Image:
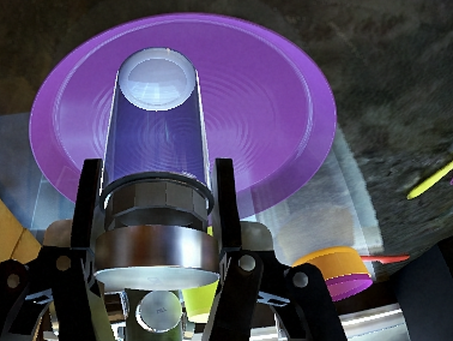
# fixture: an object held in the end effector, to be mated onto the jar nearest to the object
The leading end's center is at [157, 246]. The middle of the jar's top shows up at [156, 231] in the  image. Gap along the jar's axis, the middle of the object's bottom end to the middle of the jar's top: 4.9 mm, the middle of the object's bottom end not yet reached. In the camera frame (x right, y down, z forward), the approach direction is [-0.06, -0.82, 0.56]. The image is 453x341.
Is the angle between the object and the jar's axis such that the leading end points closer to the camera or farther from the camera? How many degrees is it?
Closer, 7°
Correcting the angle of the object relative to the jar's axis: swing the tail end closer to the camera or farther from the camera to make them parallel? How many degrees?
Closer, 7°
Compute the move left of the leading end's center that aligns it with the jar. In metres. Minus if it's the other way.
0.000
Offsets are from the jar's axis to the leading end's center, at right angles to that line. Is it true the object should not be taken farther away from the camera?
Yes
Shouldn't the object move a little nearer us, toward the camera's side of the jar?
Yes
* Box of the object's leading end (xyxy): [95, 224, 218, 261]
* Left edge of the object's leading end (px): [96, 244]
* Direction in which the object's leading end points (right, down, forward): [-0.03, -0.89, 0.46]
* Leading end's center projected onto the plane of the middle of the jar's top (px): [156, 233]
